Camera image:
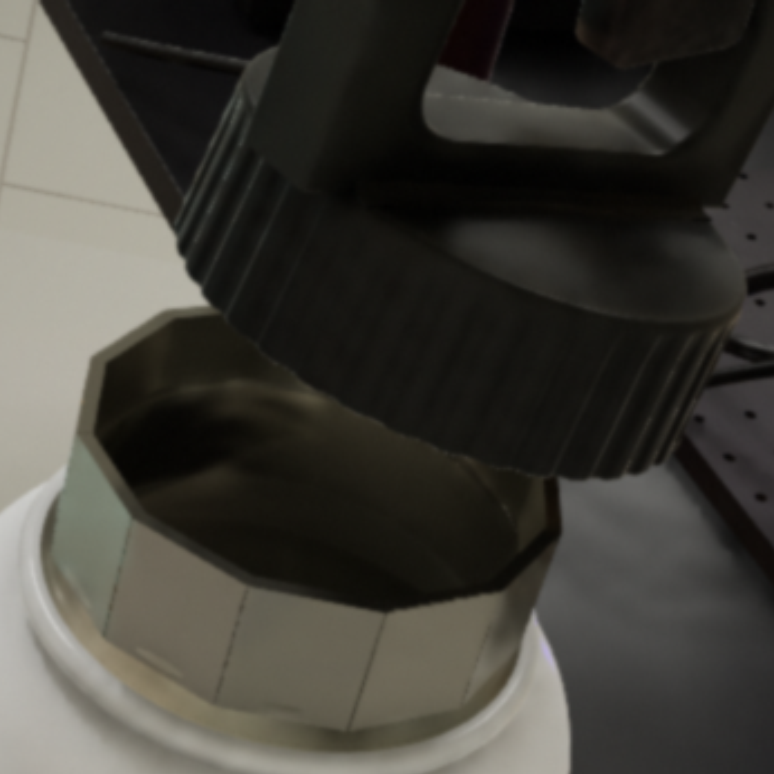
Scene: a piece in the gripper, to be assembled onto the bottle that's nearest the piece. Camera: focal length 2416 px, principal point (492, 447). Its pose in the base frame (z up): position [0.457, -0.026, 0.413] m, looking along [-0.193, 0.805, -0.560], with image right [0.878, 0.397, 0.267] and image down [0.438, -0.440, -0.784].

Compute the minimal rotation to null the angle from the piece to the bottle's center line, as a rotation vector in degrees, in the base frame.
[11, -4, 0]
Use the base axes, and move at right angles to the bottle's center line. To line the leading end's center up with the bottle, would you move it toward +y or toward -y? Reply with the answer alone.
-y
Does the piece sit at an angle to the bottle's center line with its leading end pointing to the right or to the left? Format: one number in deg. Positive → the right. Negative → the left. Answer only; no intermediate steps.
-7.4
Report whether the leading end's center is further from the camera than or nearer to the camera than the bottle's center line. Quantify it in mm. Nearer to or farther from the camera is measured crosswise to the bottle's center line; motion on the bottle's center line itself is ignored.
12.4 mm further
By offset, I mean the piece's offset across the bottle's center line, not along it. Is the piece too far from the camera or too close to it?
Too far from the camera, by 12.4 mm.
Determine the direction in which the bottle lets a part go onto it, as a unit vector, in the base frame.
[0.00, 0.00, -1.00]
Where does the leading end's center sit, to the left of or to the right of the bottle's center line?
Right
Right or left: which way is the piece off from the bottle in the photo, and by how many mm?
Right, 8.4 mm
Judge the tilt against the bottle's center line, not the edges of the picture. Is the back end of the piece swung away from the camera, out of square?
Yes
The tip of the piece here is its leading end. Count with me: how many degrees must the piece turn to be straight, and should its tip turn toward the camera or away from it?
9.2 degrees, away from the camera.
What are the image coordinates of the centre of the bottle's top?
(326, 443)
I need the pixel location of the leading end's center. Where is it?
(432, 326)
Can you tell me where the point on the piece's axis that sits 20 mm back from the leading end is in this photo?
(496, 189)
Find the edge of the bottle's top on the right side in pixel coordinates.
(565, 515)
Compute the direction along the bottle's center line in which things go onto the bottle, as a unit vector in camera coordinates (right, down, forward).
[-0.27, 0.78, 0.56]
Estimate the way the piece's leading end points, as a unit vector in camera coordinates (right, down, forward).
[-0.40, 0.82, 0.41]
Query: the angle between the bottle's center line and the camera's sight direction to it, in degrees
54.8
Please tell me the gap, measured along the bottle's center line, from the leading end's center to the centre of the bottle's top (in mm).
13.3
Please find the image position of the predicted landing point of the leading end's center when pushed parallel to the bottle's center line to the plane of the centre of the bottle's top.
(406, 409)
